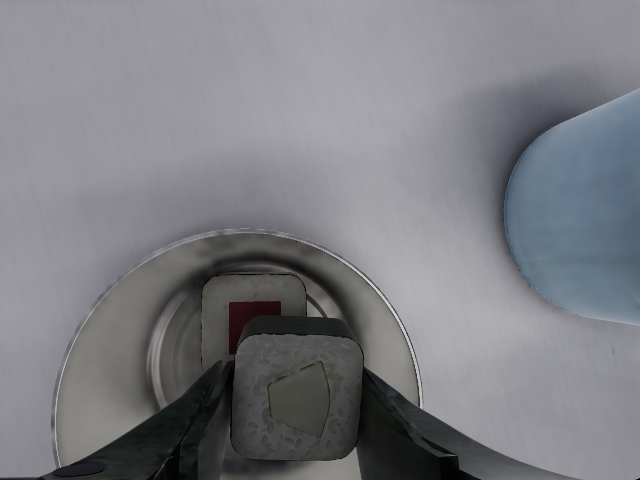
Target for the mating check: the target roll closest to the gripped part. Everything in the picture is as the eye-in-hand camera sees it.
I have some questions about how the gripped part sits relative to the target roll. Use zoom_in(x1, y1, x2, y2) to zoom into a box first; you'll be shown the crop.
zoom_in(130, 190, 420, 480)
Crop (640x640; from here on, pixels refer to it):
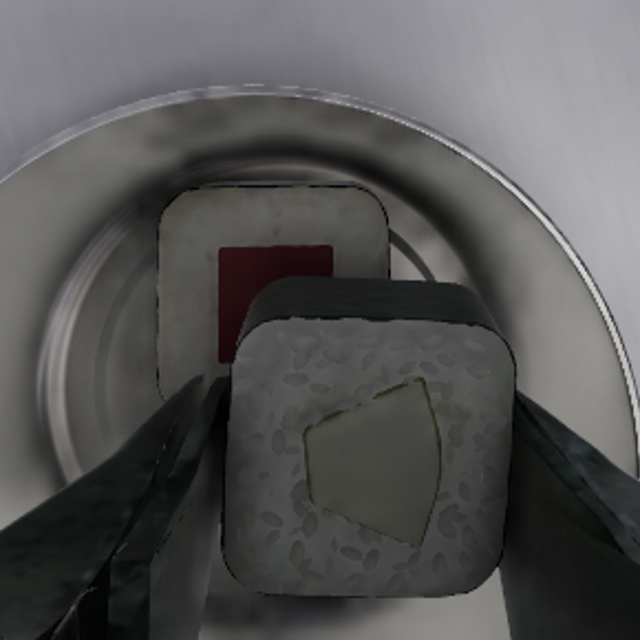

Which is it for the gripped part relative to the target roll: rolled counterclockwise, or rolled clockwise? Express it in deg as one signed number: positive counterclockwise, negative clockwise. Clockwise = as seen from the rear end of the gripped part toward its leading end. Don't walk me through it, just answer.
-4

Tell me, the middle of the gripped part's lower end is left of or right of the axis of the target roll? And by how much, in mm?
16.3 mm right

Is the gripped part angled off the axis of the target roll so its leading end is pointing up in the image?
Yes

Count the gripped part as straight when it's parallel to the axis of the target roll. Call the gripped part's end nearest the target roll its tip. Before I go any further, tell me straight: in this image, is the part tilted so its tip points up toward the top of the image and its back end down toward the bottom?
Yes

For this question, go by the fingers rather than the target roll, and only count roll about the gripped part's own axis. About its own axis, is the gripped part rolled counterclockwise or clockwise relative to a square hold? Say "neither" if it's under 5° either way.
neither

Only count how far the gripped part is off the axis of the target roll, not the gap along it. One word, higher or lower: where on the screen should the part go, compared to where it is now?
higher

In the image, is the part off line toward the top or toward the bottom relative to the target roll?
Toward the bottom
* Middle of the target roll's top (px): (273, 302)
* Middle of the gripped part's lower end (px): (365, 396)
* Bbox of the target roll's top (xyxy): [153, 183, 391, 425]
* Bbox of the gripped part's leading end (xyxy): [235, 271, 494, 516]
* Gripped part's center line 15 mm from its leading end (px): (368, 435)
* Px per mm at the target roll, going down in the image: 5.6
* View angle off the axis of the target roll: 11°
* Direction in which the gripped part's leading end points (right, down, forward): [-0.09, -0.06, 0.99]
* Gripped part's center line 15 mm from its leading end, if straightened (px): (367, 424)
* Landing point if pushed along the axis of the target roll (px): (363, 378)
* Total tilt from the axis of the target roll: 6°
